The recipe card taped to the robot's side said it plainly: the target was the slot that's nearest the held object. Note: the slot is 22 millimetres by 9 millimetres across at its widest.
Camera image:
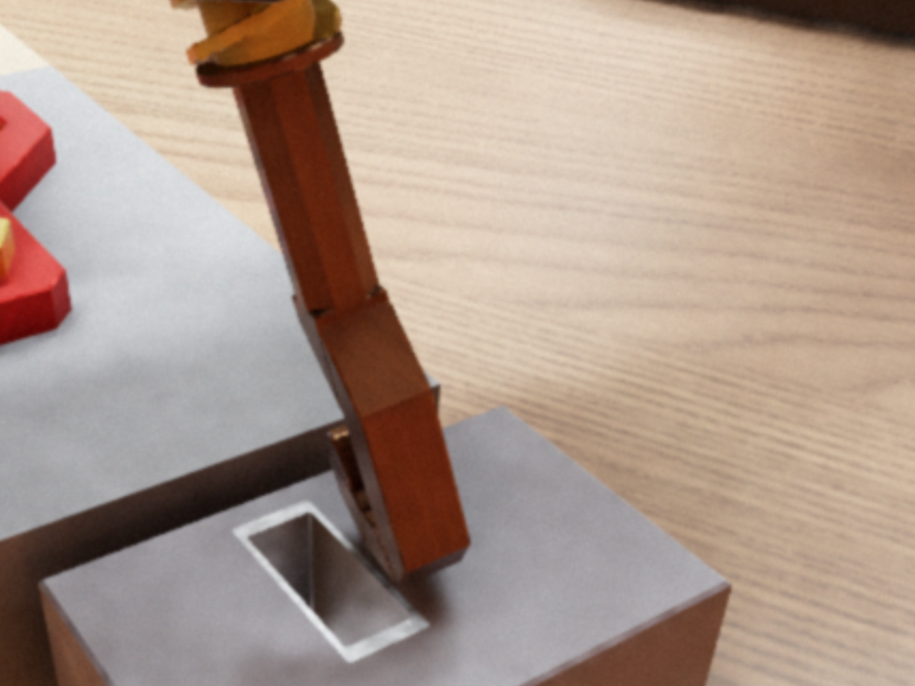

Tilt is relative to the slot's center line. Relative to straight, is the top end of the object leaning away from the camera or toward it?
It leans 7.2 degrees away from the camera.

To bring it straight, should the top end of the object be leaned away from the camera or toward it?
Lean it 7.2 degrees toward the camera.

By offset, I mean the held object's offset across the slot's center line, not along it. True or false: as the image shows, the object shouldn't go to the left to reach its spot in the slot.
False

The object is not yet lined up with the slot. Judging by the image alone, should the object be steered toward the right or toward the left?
Toward the left

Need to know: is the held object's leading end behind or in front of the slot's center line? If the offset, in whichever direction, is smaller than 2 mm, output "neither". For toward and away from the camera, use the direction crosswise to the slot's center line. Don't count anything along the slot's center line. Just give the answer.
neither

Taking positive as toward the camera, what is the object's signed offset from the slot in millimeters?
-1 mm

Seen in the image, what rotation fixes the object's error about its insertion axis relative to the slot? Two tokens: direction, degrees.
anticlockwise 11.5

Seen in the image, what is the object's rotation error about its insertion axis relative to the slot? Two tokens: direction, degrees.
clockwise 11.5

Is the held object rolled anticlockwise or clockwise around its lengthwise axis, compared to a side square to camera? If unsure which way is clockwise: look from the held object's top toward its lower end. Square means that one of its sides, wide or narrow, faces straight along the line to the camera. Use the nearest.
anticlockwise

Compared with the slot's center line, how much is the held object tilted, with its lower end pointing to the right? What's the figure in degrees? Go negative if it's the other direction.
15.5

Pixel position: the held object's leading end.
(412, 553)

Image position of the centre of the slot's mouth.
(326, 575)

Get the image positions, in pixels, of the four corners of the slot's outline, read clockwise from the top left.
(246, 536), (310, 511), (413, 617), (345, 648)

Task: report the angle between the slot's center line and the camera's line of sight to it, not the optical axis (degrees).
47.9

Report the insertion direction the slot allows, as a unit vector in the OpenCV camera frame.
[-0.02, 0.77, 0.64]

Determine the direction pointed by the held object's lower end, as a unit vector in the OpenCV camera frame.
[0.24, 0.82, 0.52]

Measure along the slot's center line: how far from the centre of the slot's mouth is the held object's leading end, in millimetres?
3 mm

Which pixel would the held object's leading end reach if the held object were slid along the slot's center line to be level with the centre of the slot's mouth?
(411, 569)

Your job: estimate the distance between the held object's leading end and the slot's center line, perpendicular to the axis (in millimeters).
10
